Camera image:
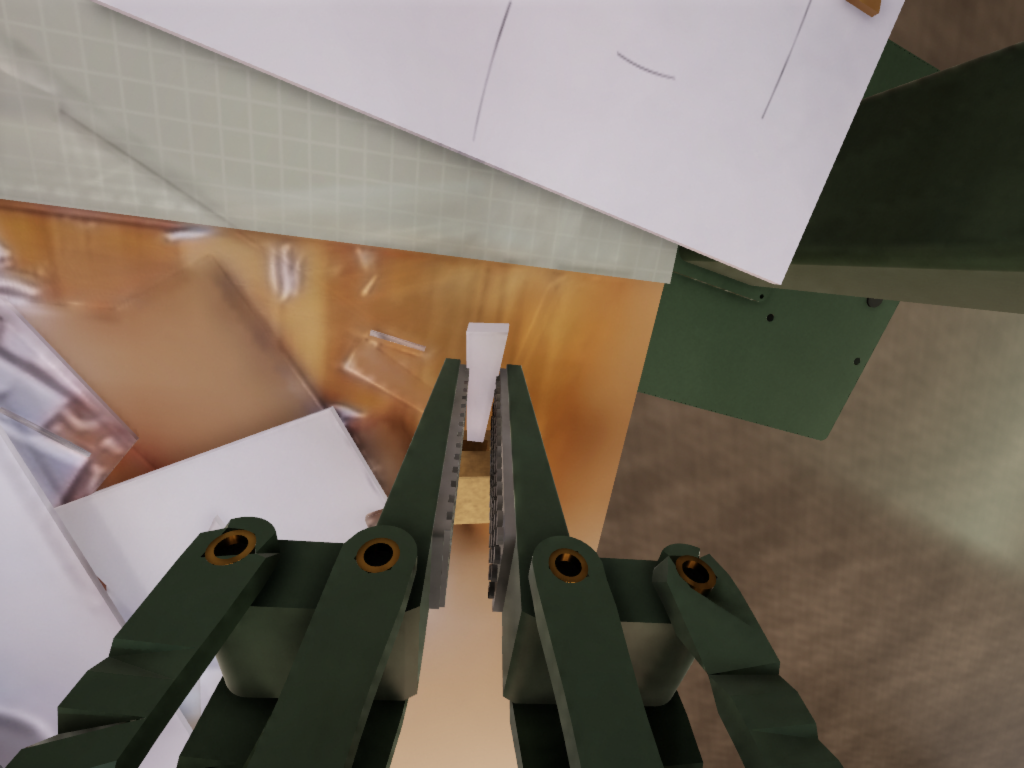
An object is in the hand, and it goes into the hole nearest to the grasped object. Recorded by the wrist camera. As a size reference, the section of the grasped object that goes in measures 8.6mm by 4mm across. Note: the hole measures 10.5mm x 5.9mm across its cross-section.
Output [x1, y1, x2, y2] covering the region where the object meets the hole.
[430, 370, 530, 470]
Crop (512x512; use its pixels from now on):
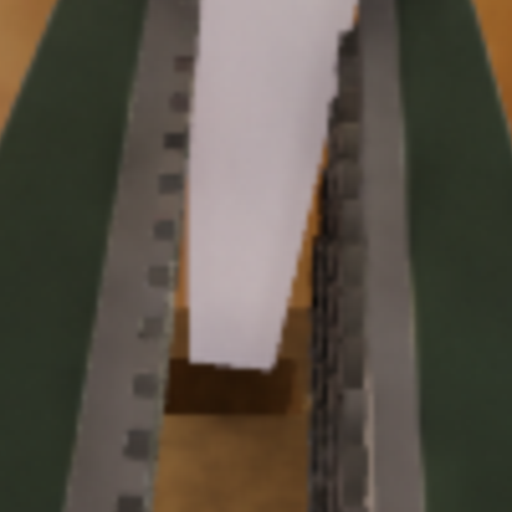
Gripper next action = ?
Swing the object's rear end 11° further from the camera, pivoting on its leading end. Twist it 12° anticlockwise, as seen from its rear end. Then guide it straight in.
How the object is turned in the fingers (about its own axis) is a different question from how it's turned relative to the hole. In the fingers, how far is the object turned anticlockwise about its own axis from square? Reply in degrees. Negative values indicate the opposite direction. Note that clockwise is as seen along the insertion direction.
-5
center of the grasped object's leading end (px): (234, 346)
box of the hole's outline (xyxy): [160, 358, 302, 416]
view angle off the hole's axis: 44°
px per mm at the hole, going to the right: 13.2
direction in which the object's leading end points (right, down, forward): [-0.12, 0.66, 0.74]
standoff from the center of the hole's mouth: 4.7 mm
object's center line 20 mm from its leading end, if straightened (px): (257, 141)
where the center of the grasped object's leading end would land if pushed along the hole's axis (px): (229, 390)
